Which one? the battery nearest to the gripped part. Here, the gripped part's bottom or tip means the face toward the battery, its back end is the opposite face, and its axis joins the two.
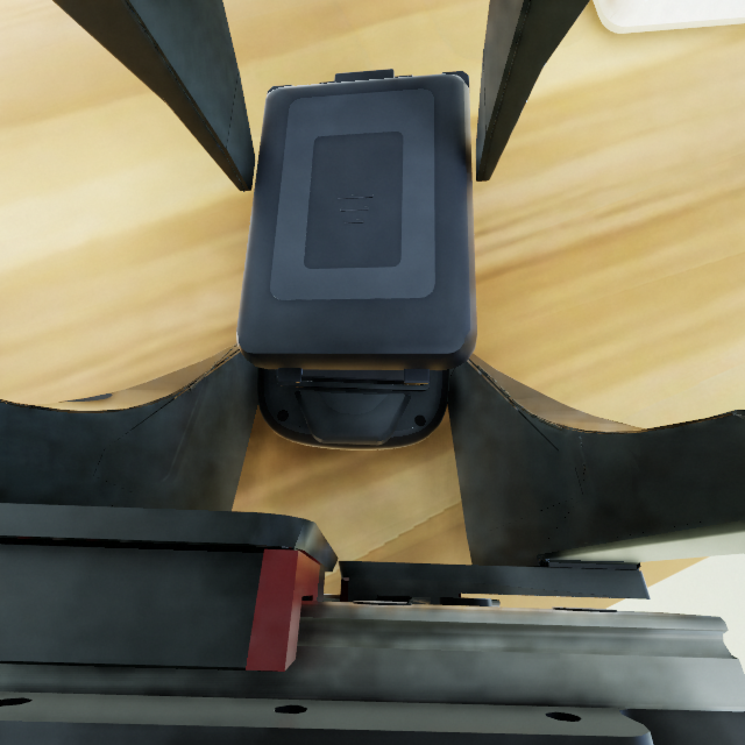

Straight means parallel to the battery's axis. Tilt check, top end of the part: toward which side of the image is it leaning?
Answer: Left
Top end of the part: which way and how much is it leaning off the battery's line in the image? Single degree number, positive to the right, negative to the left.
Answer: -8°
